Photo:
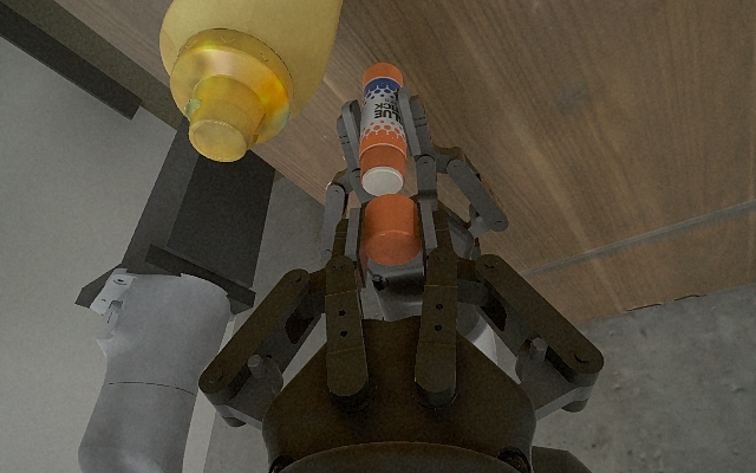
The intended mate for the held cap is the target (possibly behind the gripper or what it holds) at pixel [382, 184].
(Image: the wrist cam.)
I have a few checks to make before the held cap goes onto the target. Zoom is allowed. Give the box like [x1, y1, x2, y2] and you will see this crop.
[320, 110, 480, 270]
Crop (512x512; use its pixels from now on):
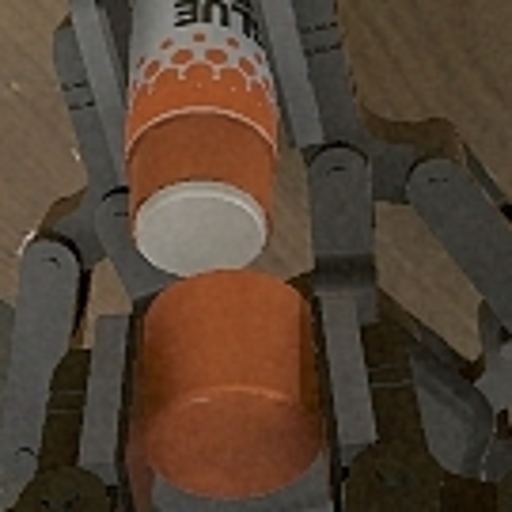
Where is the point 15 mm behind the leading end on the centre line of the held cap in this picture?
(231, 400)
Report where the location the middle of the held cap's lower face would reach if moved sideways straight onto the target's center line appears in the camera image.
(202, 337)
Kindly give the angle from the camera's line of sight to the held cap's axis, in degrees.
47.6°
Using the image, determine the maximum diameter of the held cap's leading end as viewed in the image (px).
170 px
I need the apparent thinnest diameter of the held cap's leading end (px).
114 px
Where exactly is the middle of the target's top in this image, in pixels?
(201, 239)
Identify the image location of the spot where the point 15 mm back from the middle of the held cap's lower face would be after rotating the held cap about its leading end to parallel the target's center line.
(230, 404)
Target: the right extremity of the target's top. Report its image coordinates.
(268, 237)
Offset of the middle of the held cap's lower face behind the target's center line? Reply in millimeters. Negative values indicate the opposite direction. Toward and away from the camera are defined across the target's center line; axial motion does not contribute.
-2.2
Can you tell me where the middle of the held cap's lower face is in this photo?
(228, 328)
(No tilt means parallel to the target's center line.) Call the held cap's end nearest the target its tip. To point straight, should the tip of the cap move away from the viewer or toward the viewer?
toward
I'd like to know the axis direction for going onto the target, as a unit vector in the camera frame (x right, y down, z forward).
[0.00, -0.82, 0.57]
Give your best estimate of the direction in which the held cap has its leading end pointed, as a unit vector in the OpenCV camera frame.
[0.00, -0.78, 0.63]
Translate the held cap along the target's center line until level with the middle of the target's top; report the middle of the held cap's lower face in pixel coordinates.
(226, 229)
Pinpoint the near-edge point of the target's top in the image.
(200, 192)
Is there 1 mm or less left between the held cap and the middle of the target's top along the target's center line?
No
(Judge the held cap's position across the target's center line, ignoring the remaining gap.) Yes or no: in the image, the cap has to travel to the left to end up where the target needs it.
Yes
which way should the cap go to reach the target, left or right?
left
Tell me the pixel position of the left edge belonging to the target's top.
(135, 240)
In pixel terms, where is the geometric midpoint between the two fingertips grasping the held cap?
(230, 374)
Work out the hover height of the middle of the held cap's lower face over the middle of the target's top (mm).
21.4 mm
